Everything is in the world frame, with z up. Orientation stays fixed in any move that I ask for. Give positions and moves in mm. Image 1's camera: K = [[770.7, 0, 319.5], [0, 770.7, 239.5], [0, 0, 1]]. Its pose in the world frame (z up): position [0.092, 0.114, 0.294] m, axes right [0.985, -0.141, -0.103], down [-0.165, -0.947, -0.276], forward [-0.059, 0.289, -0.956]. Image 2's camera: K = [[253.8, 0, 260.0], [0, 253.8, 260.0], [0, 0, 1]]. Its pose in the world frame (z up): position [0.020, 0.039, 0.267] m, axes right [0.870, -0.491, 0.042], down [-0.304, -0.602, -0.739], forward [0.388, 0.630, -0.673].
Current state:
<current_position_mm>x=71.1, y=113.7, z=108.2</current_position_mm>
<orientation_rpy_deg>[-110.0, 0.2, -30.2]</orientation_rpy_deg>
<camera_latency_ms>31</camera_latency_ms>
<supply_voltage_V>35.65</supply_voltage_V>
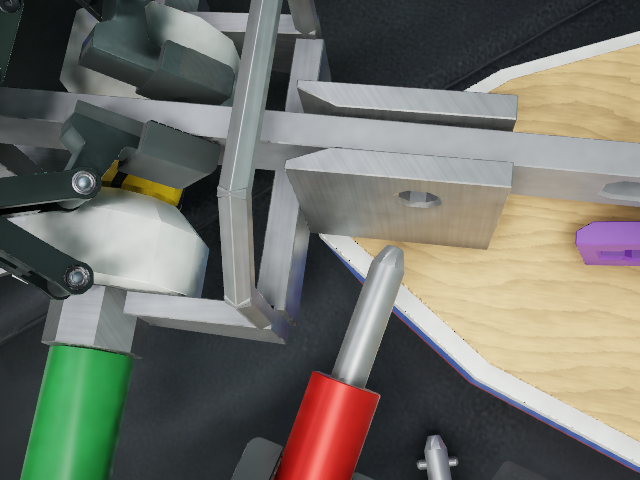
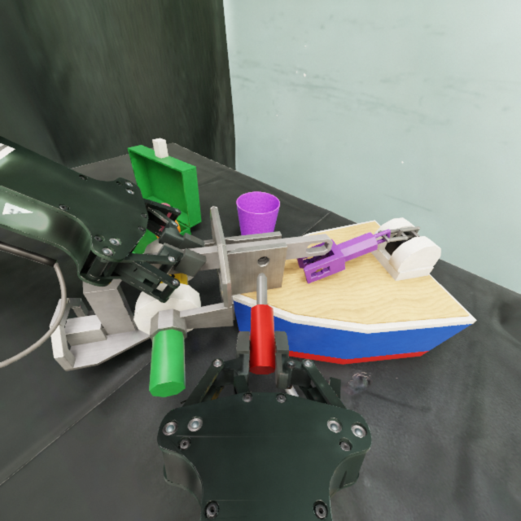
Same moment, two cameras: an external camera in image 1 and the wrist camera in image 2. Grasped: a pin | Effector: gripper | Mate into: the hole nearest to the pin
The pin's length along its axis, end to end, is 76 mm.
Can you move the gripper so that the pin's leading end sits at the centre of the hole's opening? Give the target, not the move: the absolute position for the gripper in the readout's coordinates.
x=78.1, y=123.5, z=111.5
